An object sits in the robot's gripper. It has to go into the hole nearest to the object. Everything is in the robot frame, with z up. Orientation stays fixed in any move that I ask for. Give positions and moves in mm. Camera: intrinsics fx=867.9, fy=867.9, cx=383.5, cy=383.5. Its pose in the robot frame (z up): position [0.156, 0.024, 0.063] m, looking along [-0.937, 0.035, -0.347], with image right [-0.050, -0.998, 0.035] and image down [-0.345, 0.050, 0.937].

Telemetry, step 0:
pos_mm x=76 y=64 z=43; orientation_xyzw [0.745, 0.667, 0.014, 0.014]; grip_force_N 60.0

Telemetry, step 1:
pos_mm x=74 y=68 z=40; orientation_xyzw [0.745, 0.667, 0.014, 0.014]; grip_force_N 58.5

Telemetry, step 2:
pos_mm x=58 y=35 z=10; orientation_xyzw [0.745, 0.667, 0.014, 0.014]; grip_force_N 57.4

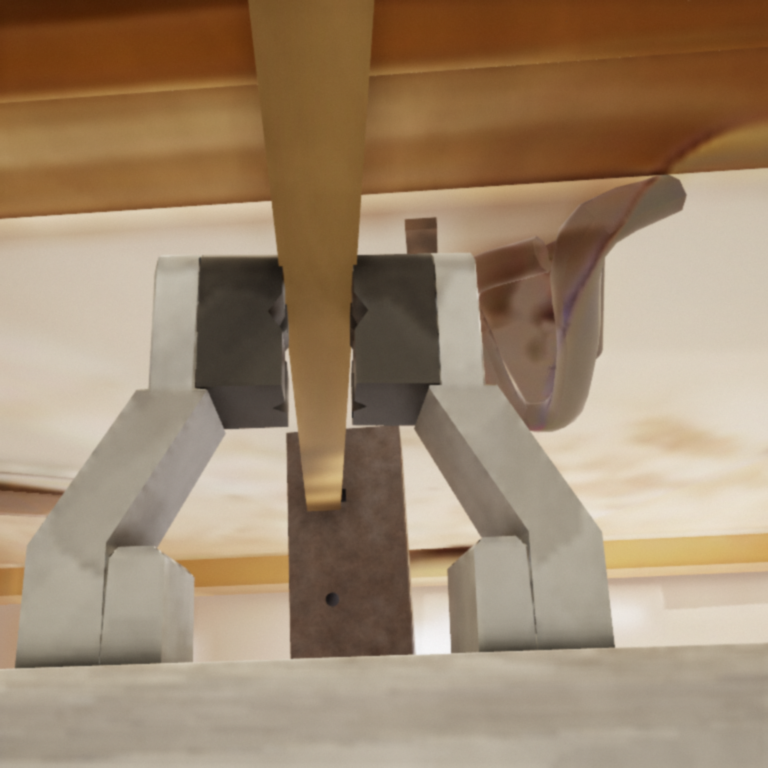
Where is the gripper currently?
x=58 y=35 z=10
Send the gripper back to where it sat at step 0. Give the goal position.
x=76 y=64 z=43
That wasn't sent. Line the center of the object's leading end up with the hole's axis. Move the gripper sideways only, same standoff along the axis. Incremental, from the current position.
x=0 y=-1 z=-4
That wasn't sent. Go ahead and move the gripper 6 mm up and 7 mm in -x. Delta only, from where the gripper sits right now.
x=-7 y=0 z=6
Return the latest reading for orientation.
[0.745, 0.667, 0.014, 0.014]
